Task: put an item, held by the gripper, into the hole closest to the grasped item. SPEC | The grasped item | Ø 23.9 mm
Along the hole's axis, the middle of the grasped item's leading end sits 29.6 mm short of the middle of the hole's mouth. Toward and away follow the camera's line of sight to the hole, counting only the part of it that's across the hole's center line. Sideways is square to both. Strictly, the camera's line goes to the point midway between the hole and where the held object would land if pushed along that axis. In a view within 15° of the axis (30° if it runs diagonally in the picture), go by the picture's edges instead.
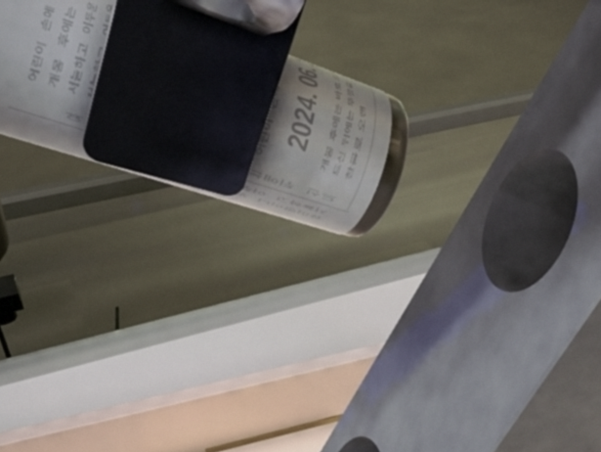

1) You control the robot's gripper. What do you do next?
Tilt the item's back end 3° toward the top of the picture and 5° to the near side, pivoting on its leading end. Shift the item 1.3 mm toward the top of the picture and 2.2 mm to the near side. Then slide it straight in.
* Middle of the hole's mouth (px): (527, 220)
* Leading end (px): (379, 169)
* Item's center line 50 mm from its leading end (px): (53, 58)
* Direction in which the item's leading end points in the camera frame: [0.85, 0.20, 0.49]
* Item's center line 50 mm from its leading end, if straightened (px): (60, 43)
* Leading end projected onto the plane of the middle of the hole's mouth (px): (517, 224)
